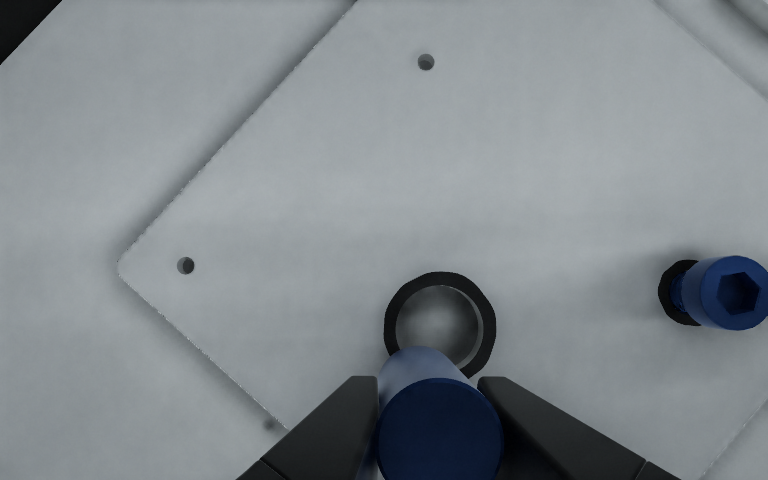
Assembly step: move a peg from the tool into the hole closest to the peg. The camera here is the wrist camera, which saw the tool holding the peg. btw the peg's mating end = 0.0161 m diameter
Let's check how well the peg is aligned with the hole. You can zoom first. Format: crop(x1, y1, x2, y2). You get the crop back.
crop(320, 160, 640, 480)
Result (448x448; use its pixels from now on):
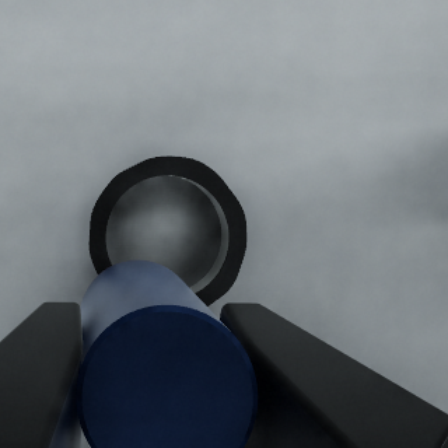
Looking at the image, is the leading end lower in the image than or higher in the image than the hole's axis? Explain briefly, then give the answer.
Leading end at (137, 318), hole at (167, 237)
Gap along the axis ≈ 0.2 mm
Pushed straight in, it lands at (137, 318)
Its miss has a component of 80.7 px down in the image
Scale that way ≈ 7.35 px/mm
Offset = 80.7 / 7.35 = 11.0 mm
Answer: lower
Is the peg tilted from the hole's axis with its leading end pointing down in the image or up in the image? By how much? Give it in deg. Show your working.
Leading end at (137, 318)
30 mm back along its center line: (152, 355)
If it were straight, that would be at (155, 357)
The difference has a component of 2.0 px up in the image
At about 9.48 px/mm, that's 2.0 / 9.48 = 0.2 mm
Its rear end leans asin(0.2 / 30) = 0° that way
Answer: 0°
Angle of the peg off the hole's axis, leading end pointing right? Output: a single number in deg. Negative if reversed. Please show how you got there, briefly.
Leading end at (137, 318)
30 mm back along its center line: (152, 355)
If it were straight, that would be at (155, 357)
The difference has a component of 3.2 px left
At about 9.35 px/mm, that's 3.2 / 9.35 = 0.3 mm
Its rear end leans asin(0.3 / 30) = 1° that way, so its leading end points right
Answer: 1
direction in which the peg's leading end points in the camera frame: [0.00, 0.07, 1.00]
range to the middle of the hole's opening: 14.0 cm
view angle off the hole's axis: 6°
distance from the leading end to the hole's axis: 11.8 mm
